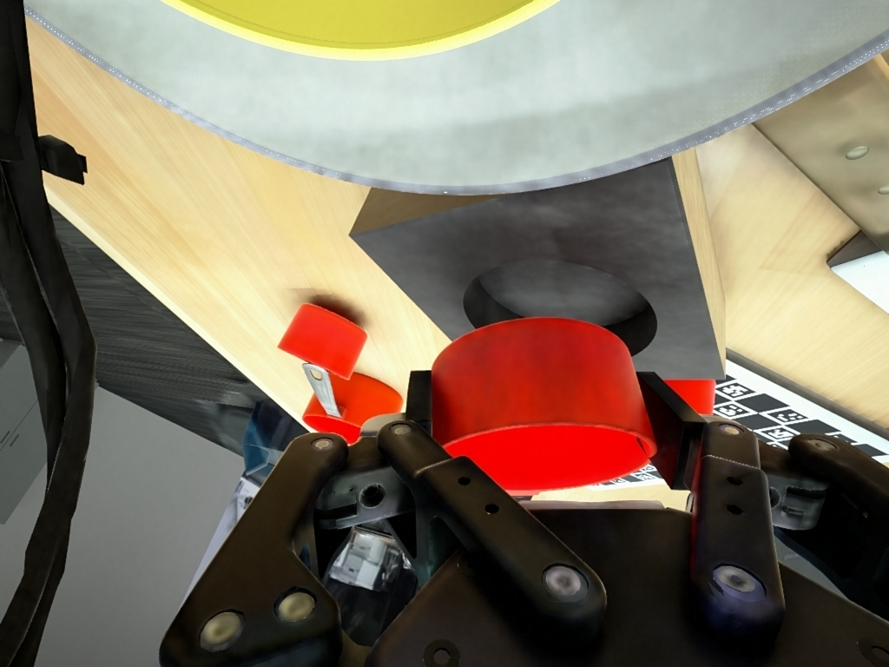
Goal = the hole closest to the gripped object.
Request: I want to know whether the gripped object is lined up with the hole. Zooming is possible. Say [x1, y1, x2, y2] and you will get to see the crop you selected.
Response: [250, 80, 720, 550]
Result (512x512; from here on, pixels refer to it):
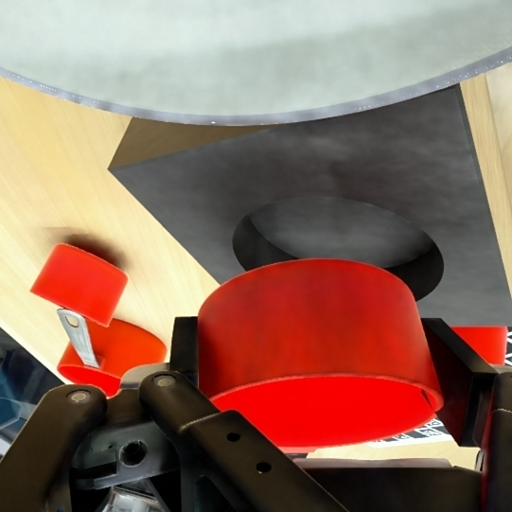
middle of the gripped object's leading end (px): x=302, y=313
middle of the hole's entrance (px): x=331, y=262
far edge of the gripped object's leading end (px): x=296, y=354
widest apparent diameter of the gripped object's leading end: 212 px
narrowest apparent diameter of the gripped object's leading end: 98 px
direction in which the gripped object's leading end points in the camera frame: [-0.01, -0.85, 0.53]
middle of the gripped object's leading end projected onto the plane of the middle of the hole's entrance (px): x=316, y=244
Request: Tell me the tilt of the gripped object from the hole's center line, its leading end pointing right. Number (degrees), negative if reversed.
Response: -16
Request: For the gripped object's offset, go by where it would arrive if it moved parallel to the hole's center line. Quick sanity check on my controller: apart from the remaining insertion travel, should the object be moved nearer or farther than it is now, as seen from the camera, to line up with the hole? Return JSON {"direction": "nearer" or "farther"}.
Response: {"direction": "farther"}
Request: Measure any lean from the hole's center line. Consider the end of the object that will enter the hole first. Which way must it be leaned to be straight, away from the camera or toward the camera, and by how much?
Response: Toward the camera, 2°
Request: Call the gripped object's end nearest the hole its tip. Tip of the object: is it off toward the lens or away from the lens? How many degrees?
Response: Away from the lens, 2°
